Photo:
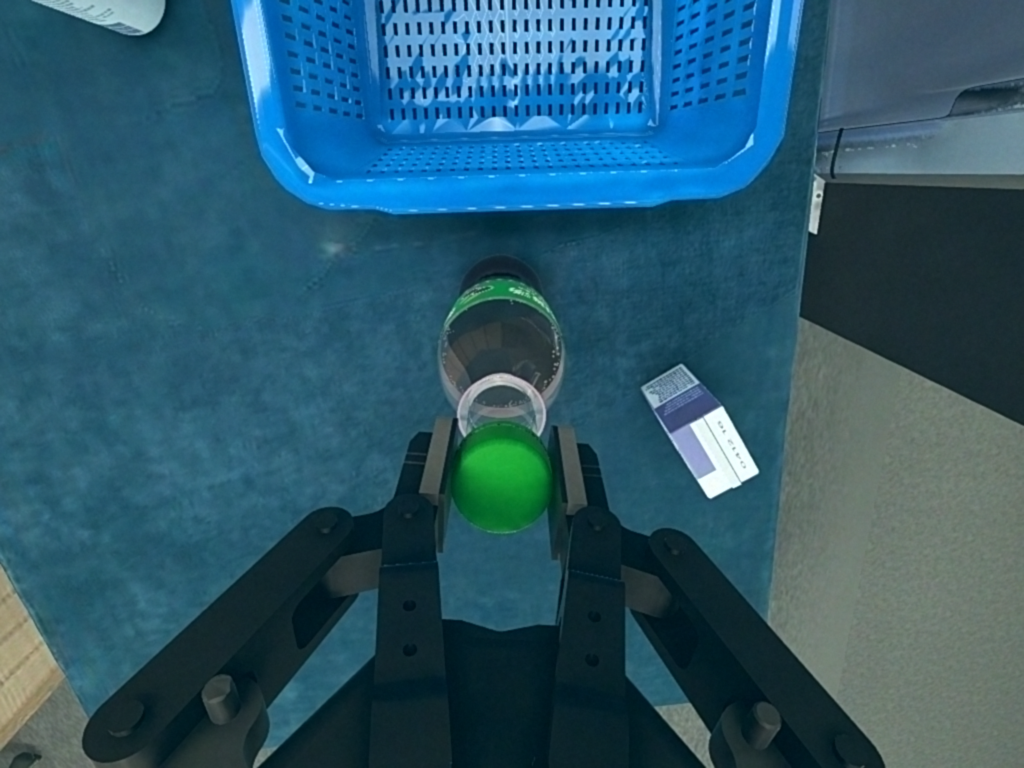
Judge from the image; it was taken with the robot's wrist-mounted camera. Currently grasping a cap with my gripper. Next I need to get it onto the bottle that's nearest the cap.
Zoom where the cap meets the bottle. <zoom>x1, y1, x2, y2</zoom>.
<zoom>380, 370, 580, 570</zoom>
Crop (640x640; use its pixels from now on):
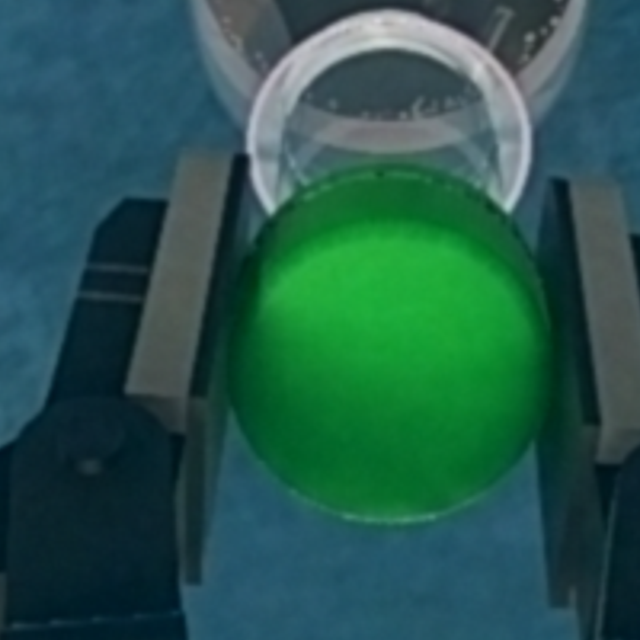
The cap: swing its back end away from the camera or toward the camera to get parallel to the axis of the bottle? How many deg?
Away, 9 degrees
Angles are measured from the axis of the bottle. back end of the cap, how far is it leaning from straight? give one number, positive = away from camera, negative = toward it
-9°
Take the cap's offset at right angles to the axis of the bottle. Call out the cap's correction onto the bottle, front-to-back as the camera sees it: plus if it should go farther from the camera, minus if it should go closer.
-1.8 mm
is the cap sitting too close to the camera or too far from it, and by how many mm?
too far from the camera, 1.8 mm
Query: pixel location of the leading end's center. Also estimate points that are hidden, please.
[389, 308]
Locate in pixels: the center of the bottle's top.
[389, 216]
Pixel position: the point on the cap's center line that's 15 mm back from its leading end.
[390, 371]
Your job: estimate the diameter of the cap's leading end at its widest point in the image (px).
308 px
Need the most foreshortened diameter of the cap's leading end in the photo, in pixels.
287 px
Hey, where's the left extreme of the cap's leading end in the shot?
[235, 309]
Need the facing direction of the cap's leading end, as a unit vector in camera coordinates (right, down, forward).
[-0.02, -0.23, 0.97]
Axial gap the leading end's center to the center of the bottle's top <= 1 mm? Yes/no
No
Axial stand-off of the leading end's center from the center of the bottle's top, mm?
16.3 mm
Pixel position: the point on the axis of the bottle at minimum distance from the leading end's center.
[389, 292]
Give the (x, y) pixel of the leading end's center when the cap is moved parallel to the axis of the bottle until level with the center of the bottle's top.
[389, 231]
